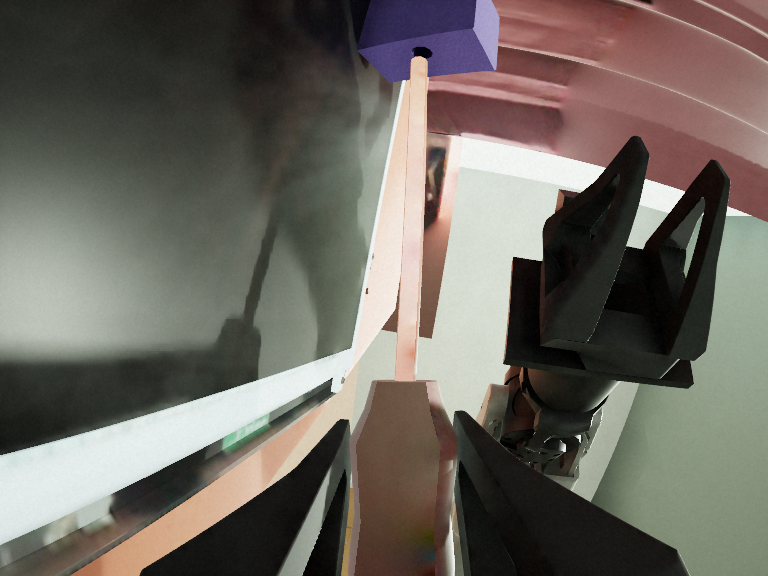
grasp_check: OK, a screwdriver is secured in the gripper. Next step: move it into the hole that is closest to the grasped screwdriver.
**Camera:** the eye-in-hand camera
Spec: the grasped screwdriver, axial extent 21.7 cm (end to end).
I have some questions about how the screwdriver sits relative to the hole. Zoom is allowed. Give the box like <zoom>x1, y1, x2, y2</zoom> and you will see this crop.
<zoom>350, 10, 470, 130</zoom>
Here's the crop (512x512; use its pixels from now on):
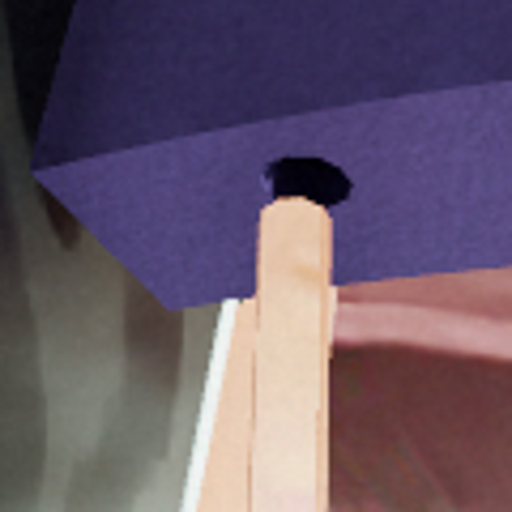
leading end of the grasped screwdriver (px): [294, 220]
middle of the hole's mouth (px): [305, 182]
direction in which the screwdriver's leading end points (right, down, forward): [0.04, -0.98, 0.18]
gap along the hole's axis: 0.007 m
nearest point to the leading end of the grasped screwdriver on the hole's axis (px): [294, 243]
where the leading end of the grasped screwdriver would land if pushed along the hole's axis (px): [305, 159]
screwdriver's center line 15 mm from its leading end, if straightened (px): [268, 364]
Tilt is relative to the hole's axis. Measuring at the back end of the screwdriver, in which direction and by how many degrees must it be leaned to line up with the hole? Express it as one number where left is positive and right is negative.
+7.6°
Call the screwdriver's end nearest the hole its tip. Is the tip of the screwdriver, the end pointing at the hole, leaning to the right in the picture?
No
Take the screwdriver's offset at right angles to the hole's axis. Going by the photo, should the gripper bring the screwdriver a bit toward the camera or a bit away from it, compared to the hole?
A bit away from the camera, 4 mm.
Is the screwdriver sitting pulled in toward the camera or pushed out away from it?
Pulled in toward the camera, 4 mm.
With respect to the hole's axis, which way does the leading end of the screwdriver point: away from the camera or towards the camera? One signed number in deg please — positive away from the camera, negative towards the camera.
8.9
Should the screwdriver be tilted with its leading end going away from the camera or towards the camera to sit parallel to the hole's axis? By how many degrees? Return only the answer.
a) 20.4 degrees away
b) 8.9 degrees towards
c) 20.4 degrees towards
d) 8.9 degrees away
b
